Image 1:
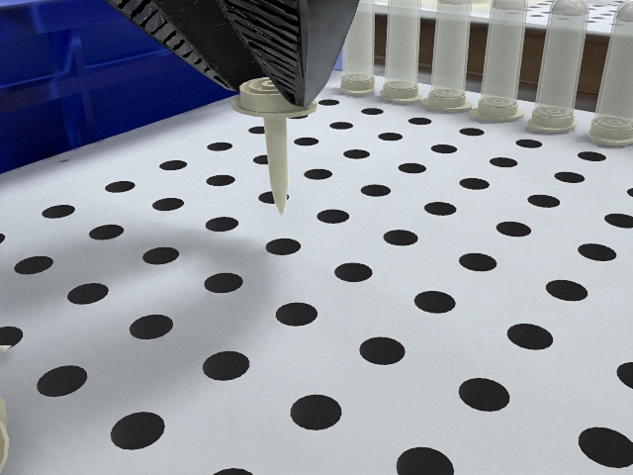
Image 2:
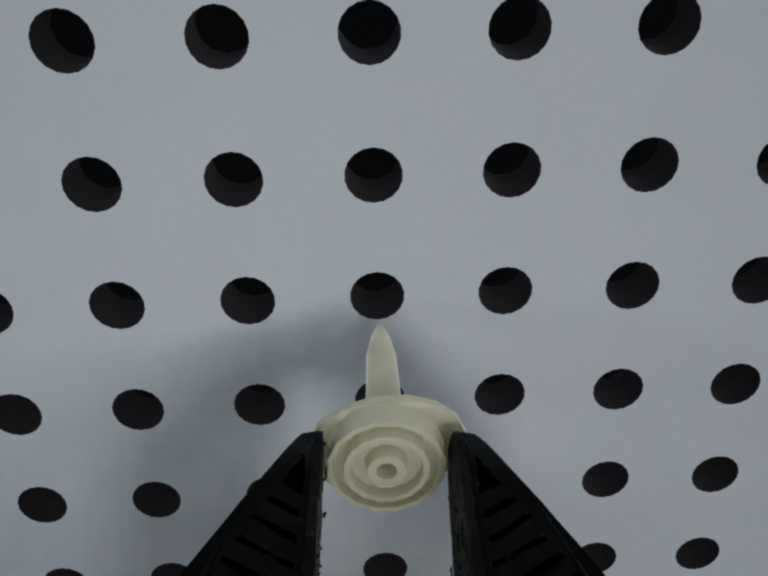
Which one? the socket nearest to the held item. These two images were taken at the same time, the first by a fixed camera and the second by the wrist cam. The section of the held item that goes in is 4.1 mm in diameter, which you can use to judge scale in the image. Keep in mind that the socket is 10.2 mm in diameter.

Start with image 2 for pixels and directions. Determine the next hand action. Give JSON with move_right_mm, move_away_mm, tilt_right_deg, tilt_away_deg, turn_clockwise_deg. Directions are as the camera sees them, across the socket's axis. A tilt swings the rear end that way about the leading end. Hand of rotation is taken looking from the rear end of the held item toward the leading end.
{"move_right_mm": -0.1, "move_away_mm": -0.2, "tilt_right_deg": 1, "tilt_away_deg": -1, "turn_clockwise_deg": 0}
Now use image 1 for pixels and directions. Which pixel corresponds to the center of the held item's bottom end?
(281, 218)
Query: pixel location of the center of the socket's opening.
(283, 246)
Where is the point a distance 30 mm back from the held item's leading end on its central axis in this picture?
(274, 115)
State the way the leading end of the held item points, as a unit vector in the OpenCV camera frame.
[0.04, 0.88, 0.48]
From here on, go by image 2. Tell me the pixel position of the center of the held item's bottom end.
(379, 321)
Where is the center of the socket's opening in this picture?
(377, 296)
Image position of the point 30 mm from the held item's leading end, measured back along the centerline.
(384, 431)
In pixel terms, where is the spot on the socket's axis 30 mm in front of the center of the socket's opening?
(383, 390)
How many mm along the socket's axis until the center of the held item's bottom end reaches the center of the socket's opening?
9 mm
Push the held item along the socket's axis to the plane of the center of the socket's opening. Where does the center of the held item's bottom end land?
(377, 297)
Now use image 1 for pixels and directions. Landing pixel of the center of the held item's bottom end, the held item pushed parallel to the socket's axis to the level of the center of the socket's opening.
(282, 247)
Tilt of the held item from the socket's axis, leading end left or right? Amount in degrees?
right, 1.4°
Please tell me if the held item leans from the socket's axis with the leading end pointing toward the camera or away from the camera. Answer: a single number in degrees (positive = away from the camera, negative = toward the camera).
0.6
